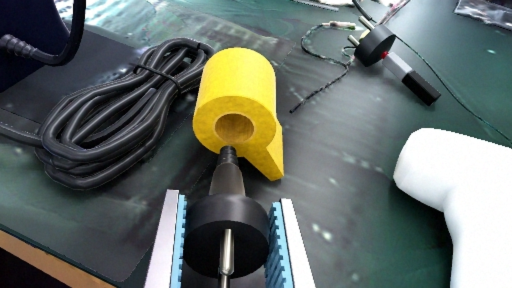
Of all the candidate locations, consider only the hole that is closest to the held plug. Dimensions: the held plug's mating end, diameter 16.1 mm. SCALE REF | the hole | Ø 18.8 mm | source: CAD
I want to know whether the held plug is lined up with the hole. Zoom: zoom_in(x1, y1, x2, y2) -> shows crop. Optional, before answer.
zoom_in(110, 88, 310, 288)
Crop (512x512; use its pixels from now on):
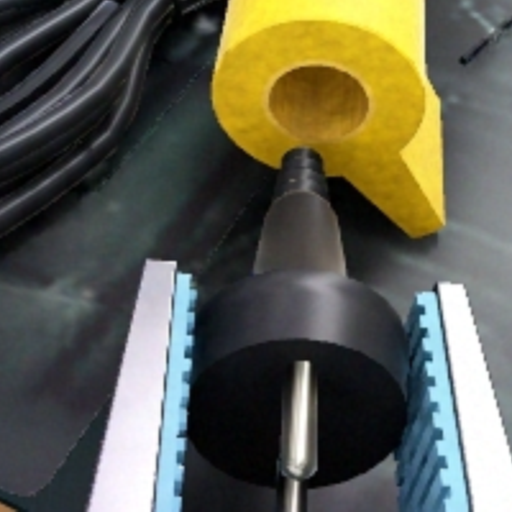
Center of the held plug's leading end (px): (302, 155)
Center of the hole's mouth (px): (318, 103)
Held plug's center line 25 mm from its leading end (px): (300, 238)
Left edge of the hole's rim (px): (268, 98)
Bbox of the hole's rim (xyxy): [268, 65, 368, 139]
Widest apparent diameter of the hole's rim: 101 px
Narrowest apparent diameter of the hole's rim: 75 px
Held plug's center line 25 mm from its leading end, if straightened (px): (292, 255)
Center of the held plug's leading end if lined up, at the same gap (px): (317, 112)
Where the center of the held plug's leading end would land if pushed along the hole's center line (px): (303, 147)
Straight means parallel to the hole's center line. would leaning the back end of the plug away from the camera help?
yes
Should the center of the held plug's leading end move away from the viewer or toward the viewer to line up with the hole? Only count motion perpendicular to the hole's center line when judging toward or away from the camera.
Toward
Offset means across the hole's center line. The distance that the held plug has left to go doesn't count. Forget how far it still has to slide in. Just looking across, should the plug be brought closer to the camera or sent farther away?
closer
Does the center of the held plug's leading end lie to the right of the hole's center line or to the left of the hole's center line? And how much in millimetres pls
2.1 mm left
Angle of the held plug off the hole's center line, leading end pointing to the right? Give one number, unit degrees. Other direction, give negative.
-3
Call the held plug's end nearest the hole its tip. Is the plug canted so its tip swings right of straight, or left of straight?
Left
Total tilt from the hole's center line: 10 deg
